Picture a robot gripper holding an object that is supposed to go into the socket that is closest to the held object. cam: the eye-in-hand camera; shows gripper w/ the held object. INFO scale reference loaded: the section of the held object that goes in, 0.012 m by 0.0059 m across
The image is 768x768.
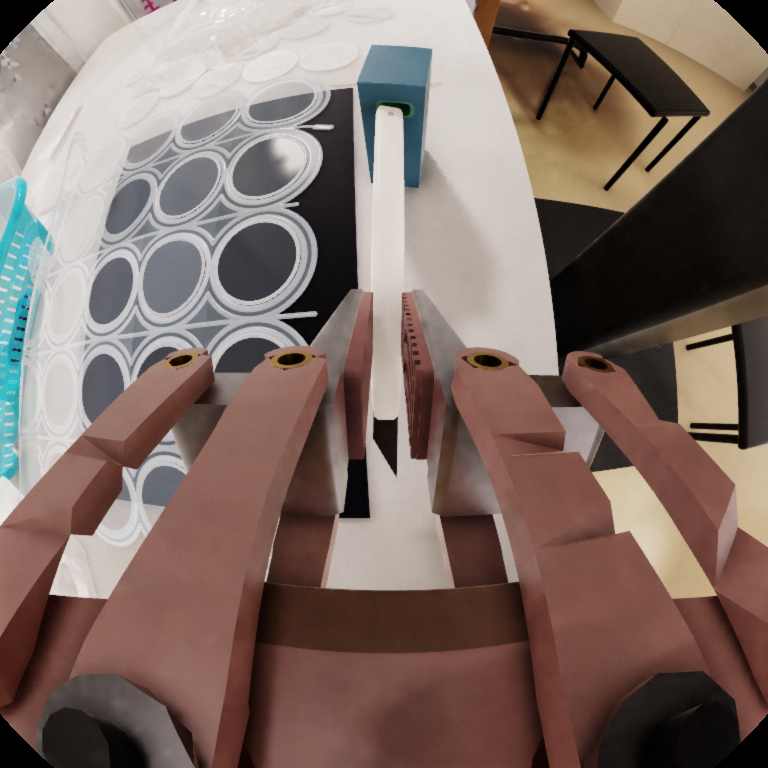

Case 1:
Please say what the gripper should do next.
Tilt the object's tail end 8° left and 3° away from the camera, pivoting on its leading end. Roll it 15° counterclockwise, as seen from its tail end. Shift the object 2.5 mm right and 2.3 mm away from the camera. Then push it straight in.

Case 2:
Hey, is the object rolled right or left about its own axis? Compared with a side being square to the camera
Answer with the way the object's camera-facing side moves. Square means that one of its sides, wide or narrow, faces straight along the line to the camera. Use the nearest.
right

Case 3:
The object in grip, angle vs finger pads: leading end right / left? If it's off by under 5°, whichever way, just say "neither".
neither

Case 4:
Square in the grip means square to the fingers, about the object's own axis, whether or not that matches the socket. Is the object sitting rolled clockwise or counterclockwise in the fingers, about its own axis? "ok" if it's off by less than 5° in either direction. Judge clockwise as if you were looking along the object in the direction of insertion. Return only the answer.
clockwise

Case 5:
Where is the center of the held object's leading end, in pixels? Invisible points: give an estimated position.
[389, 109]

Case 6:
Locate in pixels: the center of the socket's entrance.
[395, 109]

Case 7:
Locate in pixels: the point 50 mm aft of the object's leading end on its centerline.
[388, 188]

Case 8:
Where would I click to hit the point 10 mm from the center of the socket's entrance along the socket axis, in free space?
[391, 122]

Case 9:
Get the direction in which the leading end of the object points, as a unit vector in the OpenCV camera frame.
[0.01, -1.00, 0.09]

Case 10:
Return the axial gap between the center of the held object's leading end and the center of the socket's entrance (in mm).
3.5 mm

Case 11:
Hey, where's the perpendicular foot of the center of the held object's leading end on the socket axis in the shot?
[393, 113]

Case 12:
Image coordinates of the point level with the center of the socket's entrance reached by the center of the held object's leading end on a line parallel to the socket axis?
[390, 104]
